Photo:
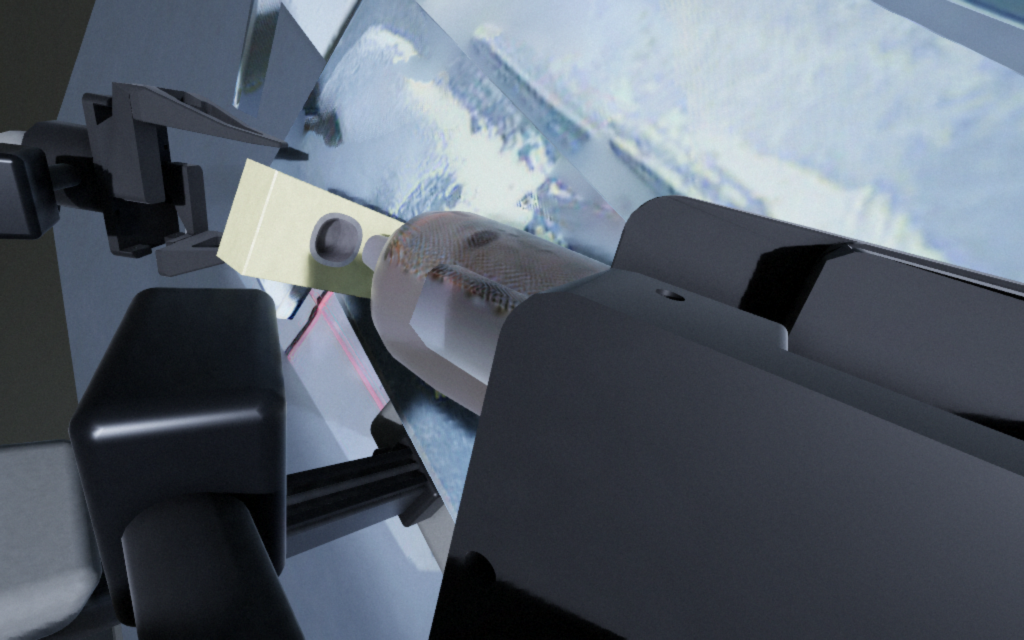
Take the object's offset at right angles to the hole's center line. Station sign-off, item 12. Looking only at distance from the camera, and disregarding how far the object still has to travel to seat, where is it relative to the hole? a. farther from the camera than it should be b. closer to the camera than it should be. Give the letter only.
a
